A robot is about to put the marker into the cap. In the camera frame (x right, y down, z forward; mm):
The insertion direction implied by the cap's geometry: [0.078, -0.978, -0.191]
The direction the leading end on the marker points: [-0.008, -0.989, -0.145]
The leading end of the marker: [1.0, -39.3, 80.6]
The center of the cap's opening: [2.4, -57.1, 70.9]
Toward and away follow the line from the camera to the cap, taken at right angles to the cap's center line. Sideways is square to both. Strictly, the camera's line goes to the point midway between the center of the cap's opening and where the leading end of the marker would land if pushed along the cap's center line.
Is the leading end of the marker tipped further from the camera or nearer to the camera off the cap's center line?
further
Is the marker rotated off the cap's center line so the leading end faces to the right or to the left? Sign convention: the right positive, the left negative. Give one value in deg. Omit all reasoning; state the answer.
-5
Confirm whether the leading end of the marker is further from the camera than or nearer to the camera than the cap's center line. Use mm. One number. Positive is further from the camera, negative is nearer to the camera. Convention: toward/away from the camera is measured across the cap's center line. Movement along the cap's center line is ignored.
6.1
